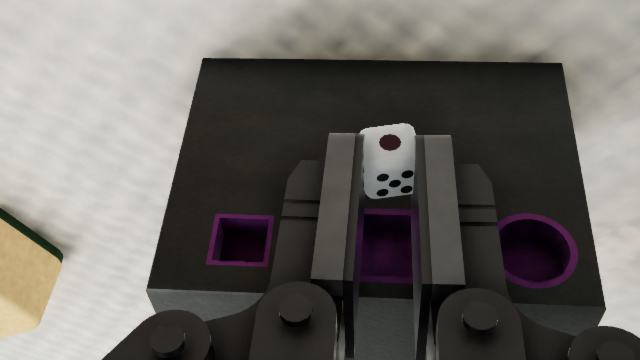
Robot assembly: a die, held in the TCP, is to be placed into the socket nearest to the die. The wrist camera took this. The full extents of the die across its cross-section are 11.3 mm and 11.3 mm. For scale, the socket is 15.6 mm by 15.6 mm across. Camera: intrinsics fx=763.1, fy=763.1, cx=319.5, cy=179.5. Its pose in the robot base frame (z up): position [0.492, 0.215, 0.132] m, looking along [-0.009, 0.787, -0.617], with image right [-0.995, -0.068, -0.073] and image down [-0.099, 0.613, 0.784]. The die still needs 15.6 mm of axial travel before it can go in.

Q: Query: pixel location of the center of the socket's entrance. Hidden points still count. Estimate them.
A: x=384, y=244

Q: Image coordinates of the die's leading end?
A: x=388, y=178

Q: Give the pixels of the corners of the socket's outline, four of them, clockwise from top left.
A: x=349, y=213, x=420, y=215, x=421, y=277, x=345, y=274

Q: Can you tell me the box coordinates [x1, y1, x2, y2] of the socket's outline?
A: [345, 213, 421, 277]

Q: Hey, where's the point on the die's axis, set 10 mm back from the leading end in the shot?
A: x=389, y=146

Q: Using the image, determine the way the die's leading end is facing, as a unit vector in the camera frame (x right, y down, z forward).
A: [0.05, 0.61, 0.79]

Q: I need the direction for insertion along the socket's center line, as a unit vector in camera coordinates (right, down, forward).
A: [0.05, 0.62, 0.78]

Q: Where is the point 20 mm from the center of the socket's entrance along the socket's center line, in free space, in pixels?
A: x=386, y=186

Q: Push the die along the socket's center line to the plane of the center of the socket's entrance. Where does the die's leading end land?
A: x=387, y=223

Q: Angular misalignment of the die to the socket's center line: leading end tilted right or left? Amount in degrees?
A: 0°

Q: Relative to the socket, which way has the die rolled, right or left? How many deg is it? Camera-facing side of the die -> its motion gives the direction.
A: right, 12°

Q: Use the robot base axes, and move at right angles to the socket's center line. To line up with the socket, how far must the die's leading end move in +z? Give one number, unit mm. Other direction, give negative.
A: 5.4

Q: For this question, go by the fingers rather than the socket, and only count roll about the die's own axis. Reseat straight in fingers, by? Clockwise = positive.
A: +11°

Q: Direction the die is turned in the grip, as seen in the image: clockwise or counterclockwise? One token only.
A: counterclockwise

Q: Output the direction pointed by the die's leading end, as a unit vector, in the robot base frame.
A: [-0.12, 0.99, -0.01]

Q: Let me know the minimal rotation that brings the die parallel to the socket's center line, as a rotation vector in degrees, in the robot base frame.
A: [0, 0, 0]

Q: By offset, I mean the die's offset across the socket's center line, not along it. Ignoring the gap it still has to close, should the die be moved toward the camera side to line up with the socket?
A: Yes

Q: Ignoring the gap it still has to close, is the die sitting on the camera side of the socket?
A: No

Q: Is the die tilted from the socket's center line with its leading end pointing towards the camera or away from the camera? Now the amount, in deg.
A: 0°

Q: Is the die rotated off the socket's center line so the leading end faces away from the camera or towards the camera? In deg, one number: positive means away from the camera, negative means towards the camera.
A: 0

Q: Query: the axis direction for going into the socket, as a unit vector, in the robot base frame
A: [-0.12, 0.99, 0.00]

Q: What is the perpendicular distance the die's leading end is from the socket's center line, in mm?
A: 5.4 mm
